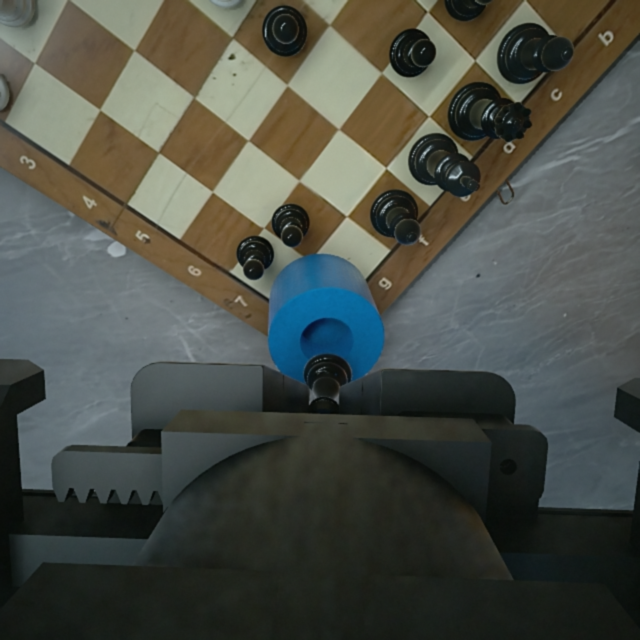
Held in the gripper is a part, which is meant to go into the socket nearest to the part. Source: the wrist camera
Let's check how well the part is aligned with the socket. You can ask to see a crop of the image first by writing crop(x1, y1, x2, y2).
crop(250, 280, 400, 430)
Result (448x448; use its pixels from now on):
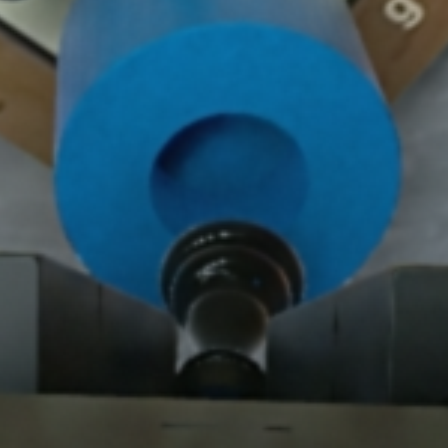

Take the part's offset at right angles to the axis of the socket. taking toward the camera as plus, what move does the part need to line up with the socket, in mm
+6 mm

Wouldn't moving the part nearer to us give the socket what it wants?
Yes

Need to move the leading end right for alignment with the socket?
Yes

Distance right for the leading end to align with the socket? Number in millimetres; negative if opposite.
2

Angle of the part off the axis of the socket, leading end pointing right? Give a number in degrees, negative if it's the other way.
9

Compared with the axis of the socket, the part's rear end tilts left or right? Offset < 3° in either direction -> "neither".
Left
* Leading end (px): [232, 275]
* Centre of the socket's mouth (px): [229, 184]
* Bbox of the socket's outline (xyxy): [149, 112, 309, 253]
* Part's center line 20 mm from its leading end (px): [222, 374]
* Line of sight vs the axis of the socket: 30°
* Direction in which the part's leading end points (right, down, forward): [0.07, -0.49, 0.87]
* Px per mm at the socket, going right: 7.5
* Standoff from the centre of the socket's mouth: 12 mm
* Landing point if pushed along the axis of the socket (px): [224, 226]
